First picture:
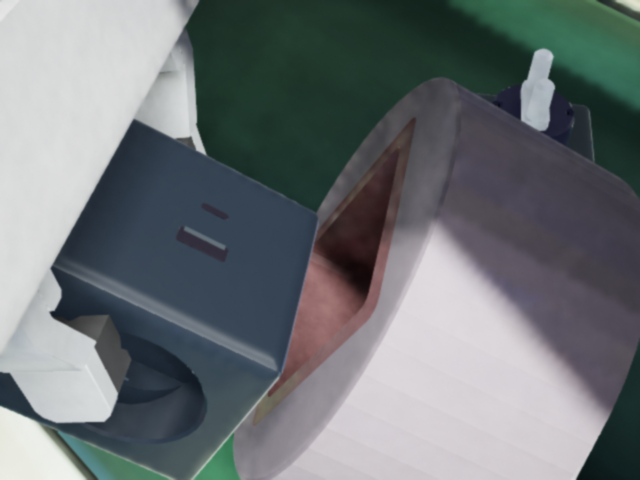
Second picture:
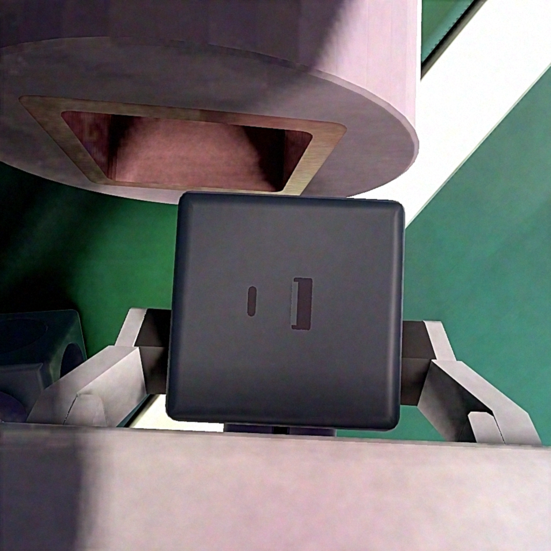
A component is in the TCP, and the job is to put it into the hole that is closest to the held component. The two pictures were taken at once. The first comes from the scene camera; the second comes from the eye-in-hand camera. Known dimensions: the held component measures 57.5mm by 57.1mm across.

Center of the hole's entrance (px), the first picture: (333, 272)
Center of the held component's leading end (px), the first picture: (259, 350)
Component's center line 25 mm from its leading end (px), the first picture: (172, 309)
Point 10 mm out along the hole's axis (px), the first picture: (302, 256)
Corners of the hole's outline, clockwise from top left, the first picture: (402, 141), (366, 303), (265, 401), (309, 249)
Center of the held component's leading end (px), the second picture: (289, 213)
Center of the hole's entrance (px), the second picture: (194, 160)
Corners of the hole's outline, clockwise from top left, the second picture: (55, 108), (316, 131), (281, 192), (109, 180)
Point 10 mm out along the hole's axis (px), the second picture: (192, 195)
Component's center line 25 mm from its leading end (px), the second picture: (285, 296)
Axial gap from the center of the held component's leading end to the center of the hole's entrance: 12 mm
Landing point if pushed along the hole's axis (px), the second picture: (291, 175)
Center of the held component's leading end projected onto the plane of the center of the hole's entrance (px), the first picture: (298, 369)

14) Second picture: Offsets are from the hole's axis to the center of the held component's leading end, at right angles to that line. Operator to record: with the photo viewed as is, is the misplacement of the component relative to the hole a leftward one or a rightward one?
Rightward

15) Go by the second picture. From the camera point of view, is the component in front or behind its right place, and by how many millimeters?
Behind, 9 mm

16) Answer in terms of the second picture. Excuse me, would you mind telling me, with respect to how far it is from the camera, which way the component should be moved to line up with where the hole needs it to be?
Nearer the camera

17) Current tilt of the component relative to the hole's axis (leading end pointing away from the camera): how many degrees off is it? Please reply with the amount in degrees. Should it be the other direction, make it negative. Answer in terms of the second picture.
0

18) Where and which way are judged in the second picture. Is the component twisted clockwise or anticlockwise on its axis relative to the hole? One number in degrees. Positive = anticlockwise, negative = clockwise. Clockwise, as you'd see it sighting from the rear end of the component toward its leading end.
8

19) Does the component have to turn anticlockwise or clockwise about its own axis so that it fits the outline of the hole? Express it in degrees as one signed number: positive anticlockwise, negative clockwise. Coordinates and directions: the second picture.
-8

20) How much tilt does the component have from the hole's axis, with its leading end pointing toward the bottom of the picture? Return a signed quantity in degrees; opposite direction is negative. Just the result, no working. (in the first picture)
0
